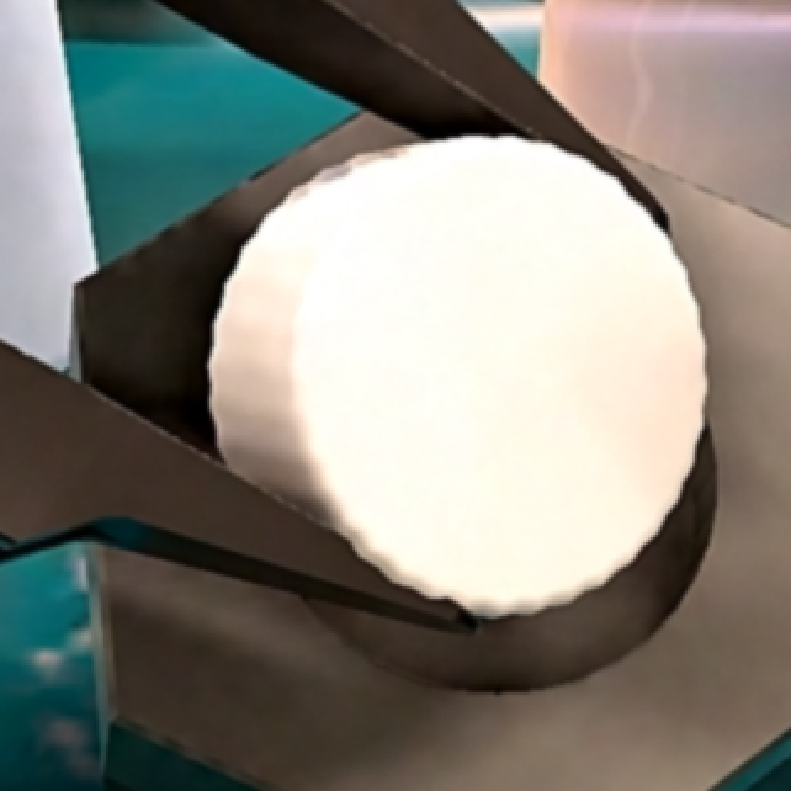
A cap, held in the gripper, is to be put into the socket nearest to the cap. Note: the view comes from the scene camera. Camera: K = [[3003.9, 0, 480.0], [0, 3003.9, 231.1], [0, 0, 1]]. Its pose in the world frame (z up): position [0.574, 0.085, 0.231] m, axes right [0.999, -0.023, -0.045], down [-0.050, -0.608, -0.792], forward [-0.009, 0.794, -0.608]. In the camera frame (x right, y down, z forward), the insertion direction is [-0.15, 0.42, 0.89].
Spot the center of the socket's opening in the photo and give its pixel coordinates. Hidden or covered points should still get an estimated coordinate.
(487, 465)
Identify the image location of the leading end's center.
(417, 376)
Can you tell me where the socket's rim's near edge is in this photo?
(408, 677)
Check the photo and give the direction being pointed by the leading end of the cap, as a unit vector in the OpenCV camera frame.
[-0.49, 0.05, 0.87]
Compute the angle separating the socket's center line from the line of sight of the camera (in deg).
23°
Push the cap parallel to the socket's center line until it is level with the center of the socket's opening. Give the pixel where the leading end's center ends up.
(401, 424)
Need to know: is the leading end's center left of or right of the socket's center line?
left
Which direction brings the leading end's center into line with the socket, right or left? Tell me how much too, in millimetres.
right, 7.8 mm
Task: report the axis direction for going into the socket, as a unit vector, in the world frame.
[-0.18, 0.46, -0.87]
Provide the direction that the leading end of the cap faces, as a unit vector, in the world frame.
[-0.50, 0.67, -0.55]
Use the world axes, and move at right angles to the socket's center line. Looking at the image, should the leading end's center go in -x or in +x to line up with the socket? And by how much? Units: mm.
+x, 6.9 mm
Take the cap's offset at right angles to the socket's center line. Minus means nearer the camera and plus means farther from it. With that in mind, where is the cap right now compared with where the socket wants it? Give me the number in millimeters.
+0.7 mm
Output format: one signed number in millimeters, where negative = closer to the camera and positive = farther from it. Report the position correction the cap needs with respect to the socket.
-0.7
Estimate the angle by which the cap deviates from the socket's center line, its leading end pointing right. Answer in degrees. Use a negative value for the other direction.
-27
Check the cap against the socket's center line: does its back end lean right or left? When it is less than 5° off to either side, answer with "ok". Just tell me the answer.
right
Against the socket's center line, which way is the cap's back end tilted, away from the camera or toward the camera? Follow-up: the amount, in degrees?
toward, 12°
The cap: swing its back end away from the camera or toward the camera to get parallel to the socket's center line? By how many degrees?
away, 12°
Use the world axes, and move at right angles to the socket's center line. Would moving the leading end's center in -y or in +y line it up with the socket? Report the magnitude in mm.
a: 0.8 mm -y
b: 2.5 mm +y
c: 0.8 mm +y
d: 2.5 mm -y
d
